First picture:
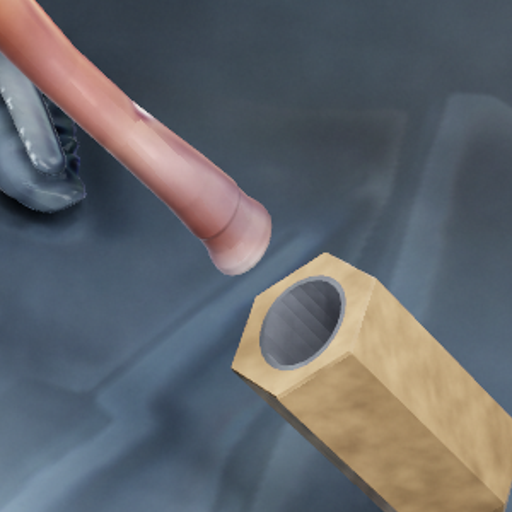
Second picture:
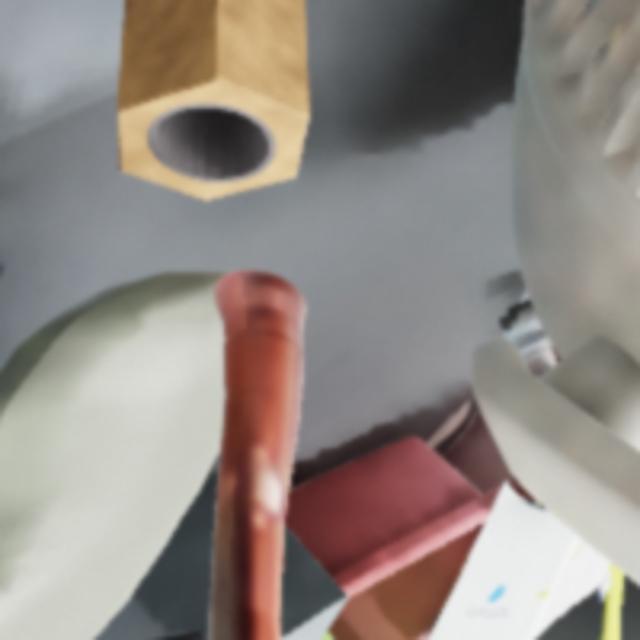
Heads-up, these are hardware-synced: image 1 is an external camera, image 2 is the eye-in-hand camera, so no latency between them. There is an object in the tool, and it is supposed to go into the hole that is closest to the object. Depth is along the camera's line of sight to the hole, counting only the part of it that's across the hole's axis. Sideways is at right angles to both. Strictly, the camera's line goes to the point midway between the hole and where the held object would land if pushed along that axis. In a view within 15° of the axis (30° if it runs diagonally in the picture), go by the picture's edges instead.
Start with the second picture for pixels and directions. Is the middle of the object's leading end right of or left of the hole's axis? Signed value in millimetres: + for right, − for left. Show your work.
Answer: Leading end at [258, 288], hole at [210, 144]
Gap along the axis ≈ 19.1 mm
Pushed straight in, it lands at [258, 154]
Its miss has a component of 47.3 px right
Scale that way ≈ 8.58 px/mm
Offset = 47.3 / 8.58 = 5.5 mm
Answer: +5.5
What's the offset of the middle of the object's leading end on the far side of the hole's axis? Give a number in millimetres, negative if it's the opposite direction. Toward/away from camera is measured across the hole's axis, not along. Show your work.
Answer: The second picture: leading end at [258, 288], hole at [210, 144]
The first picture: leading end at [248, 246], hole at [301, 322]
Let g be the gap along the axis, d the offset away from the second picture's camera, and s the offset to the right in the second picture
s ≈ 5.5 mm
In the second picture it looks 16.2 mm out along the axis: 0.8 g + 0.6 d - 0.01 s = 16.2
In the first picture it looks 12.1 mm out along the axis: 0.8 g - 0.4 d - 0.44 s = 12.1
Solving: g = 19.0 mm, d = 1.7 mm
Answer: +1.7
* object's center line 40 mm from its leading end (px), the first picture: [55, 58]
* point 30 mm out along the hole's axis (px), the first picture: [170, 195]
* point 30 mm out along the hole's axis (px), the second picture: [207, 366]
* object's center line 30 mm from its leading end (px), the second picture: [257, 540]
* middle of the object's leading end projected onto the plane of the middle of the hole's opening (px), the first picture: [329, 326]
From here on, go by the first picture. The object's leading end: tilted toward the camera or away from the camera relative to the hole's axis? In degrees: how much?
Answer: 0°
